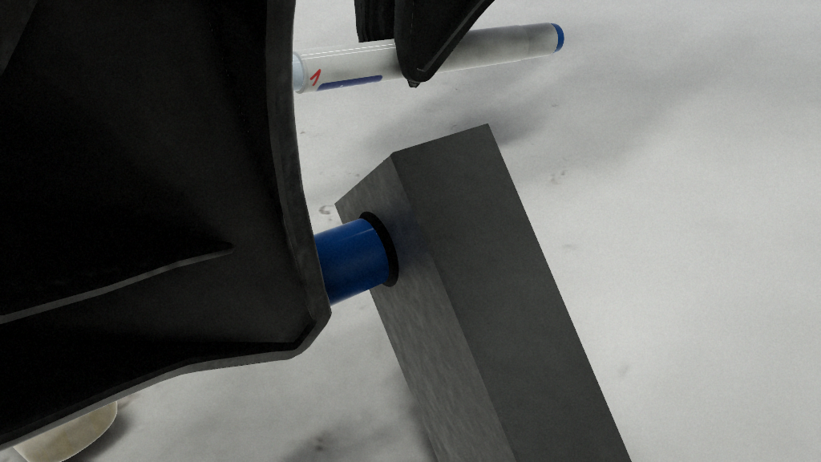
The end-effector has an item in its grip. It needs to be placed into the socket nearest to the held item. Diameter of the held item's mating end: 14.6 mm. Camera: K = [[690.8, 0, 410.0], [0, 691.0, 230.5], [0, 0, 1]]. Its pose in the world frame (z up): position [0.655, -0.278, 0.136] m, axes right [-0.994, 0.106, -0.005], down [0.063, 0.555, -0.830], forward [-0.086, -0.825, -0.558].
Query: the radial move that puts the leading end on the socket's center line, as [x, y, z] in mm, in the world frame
[1.1, -2.1, -2.2]

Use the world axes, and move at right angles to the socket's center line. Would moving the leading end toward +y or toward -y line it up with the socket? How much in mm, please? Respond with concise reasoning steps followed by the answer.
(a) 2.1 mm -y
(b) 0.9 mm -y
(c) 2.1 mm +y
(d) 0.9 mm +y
Move toward the bottom of the picture ≈ 0.2 mm, along [-0.29, 0.56, -0.77]
Move away from the viewer ≈ 3.2 mm, along [0.36, -0.69, -0.63]
y: 0.2 × 0.56 + 3.2 × -0.69 = -2.1 mm
Answer: a

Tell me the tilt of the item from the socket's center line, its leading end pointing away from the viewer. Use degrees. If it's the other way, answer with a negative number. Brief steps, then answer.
If it were straight, the item would be seen about 66° from end-on
It's seen about 70° from end-on
Its tail end leans 70 - 66 = 4° away from the viewer, so its leading end points toward the viewer
Answer: -4

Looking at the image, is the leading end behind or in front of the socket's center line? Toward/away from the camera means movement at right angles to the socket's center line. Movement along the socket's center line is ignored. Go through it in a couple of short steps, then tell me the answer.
Leading end at [372, 250], socket at [377, 249]
Gap along the axis ≈ 2.4 mm
Pushed straight in, it lands at [383, 246]
Its miss has a component of 6.3 px toward the viewer
Scale that way ≈ 1.97 px/mm
Offset = 6.3 / 1.97 = 3.2 mm
Answer: in front

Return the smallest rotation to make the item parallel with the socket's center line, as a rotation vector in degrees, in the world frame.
[1, -2, 3]

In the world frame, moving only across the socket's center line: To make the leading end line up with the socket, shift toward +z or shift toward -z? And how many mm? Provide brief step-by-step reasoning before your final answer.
Move toward the bottom of the picture ≈ 0.2 mm, along [-0.29, 0.56, -0.77]
Move away from the viewer ≈ 3.2 mm, along [0.36, -0.69, -0.63]
z: 0.2 × -0.77 + 3.2 × -0.63 = -2.2 mm
Answer: -z, 2.2 mm
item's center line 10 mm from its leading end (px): [328, 267]
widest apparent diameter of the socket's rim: 80 px
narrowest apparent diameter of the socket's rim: 32 px
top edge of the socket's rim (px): [363, 212]
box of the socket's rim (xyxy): [357, 211, 398, 286]
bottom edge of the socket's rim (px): [391, 286]
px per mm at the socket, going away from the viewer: 1.9
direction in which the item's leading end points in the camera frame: [0.86, -0.33, 0.39]
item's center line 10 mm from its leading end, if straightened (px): [329, 266]
